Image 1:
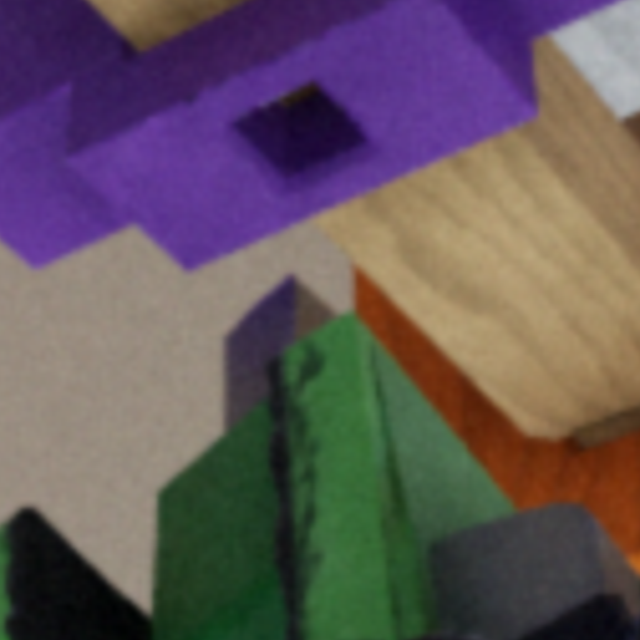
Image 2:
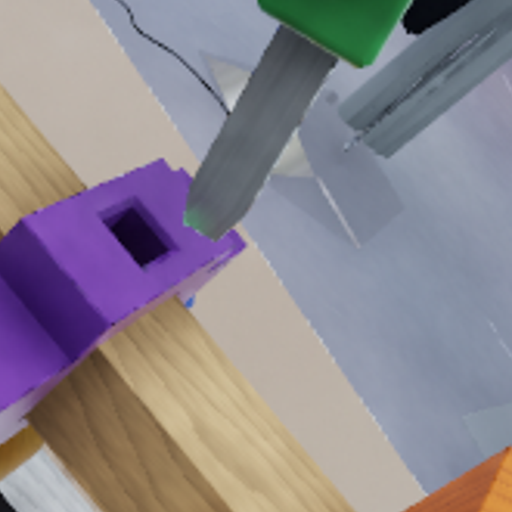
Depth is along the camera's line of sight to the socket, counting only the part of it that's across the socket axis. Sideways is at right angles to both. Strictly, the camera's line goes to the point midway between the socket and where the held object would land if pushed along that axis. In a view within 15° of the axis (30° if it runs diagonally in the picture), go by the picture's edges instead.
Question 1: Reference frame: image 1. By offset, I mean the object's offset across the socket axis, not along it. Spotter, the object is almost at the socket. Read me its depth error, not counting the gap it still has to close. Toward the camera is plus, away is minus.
-8.3 mm
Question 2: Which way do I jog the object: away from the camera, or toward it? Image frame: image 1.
toward
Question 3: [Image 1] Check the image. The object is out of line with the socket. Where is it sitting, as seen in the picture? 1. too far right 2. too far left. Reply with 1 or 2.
2
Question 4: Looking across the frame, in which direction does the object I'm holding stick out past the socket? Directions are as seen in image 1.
To the left.
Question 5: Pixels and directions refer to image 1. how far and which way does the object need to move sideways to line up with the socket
0.7 mm right
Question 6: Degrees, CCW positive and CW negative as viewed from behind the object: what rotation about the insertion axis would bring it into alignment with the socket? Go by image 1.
-11°
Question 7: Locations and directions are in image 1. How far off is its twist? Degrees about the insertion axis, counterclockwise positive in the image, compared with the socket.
+11
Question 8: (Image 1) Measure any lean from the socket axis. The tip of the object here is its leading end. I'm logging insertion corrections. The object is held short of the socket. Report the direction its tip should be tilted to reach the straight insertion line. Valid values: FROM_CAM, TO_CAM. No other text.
TO_CAM
